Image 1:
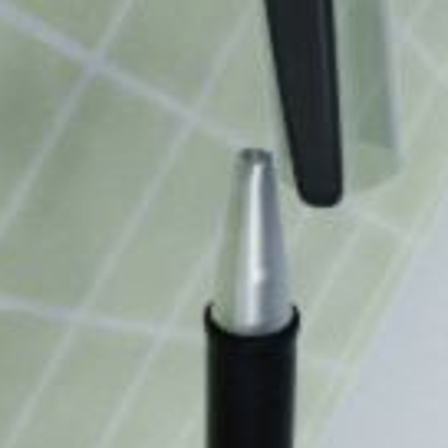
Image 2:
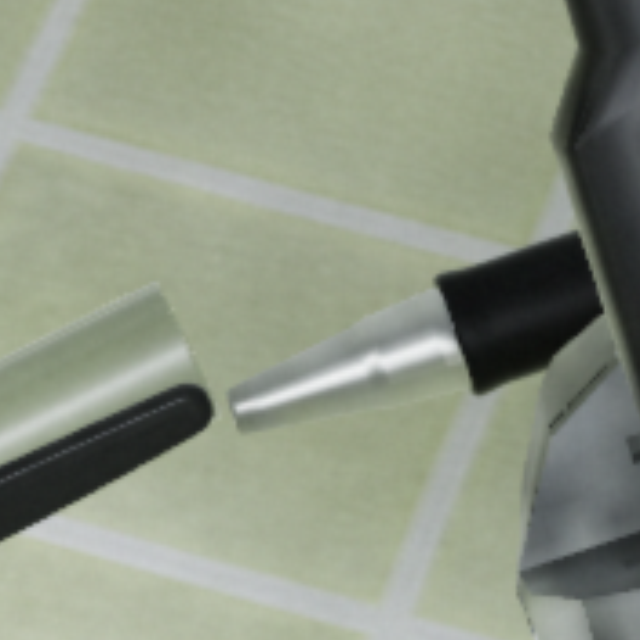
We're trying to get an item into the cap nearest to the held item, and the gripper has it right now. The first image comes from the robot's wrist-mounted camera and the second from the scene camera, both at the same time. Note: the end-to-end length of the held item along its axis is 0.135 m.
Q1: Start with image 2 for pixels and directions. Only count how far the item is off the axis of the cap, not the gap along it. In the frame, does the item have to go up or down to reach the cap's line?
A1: It has to go up in the frame.
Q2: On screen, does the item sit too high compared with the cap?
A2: No
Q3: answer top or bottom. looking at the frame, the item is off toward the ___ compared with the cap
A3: bottom
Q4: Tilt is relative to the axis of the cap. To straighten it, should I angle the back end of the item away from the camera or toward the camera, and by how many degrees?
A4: Toward the camera, 3 degrees
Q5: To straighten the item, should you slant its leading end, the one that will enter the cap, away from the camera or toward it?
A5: away
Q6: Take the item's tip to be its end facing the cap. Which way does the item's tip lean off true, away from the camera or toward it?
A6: Toward
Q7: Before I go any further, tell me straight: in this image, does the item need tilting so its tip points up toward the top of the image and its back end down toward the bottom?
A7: No
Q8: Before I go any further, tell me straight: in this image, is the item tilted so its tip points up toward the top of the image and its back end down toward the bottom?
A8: Yes
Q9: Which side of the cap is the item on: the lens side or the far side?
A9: the far side
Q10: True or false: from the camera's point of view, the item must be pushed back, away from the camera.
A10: False
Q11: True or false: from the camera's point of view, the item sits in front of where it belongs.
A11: False
